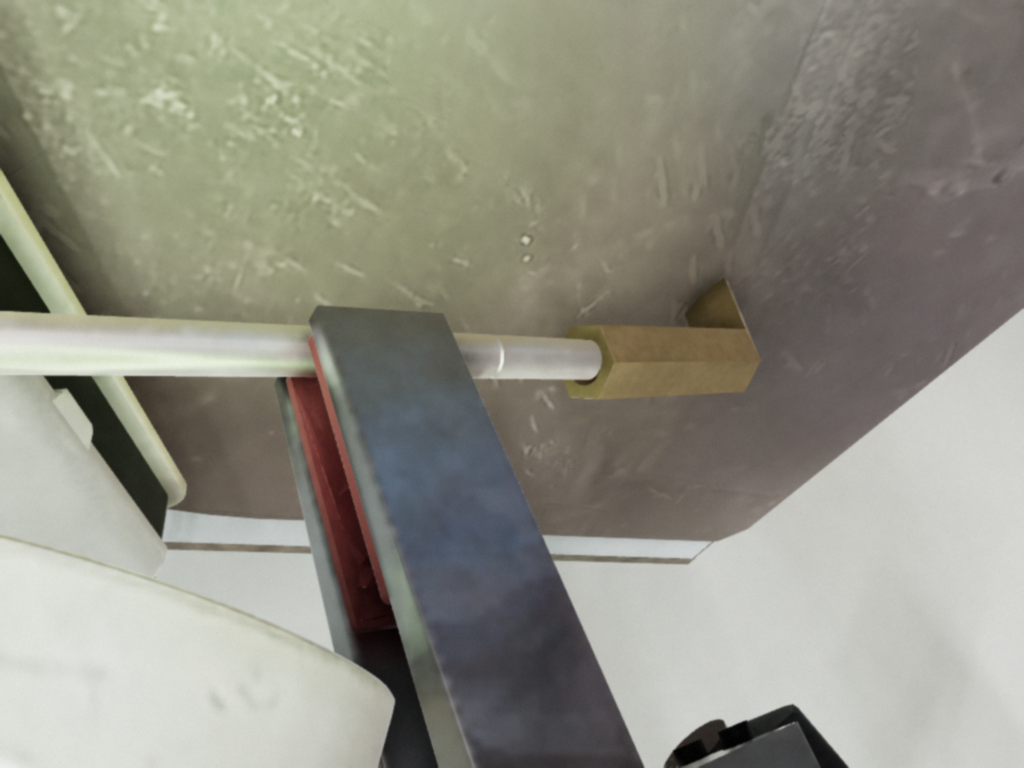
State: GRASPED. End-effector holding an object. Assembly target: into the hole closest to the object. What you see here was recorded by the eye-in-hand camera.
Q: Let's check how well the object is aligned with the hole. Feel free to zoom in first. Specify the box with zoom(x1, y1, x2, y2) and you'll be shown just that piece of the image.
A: zoom(440, 240, 650, 450)
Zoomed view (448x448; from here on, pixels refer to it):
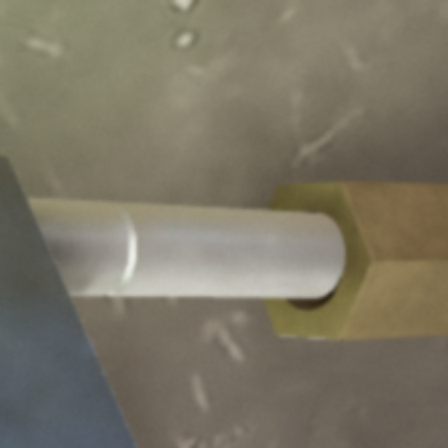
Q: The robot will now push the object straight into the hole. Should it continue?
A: No. Shift the object 6.3 mm farther from the camera. Then push it straight in.
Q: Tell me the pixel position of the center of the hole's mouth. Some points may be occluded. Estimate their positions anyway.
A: (307, 260)
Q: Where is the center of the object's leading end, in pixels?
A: (321, 255)
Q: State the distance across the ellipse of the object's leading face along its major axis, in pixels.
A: 84
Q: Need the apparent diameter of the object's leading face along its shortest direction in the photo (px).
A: 58
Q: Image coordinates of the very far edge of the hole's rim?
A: (272, 260)
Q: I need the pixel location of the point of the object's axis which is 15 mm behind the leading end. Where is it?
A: (197, 251)
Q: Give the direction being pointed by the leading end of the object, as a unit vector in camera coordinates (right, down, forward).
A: [0.79, 0.00, 0.61]
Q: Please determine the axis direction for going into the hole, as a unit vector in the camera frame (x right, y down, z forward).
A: [0.78, -0.03, 0.63]
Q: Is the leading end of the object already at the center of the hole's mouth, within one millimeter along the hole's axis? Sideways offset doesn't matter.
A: No
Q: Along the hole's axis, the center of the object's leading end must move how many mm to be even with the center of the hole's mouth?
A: 4.2 mm
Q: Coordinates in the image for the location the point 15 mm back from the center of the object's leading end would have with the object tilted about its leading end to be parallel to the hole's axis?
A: (200, 256)
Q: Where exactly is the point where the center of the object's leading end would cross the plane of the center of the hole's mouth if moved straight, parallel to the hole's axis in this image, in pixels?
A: (352, 255)
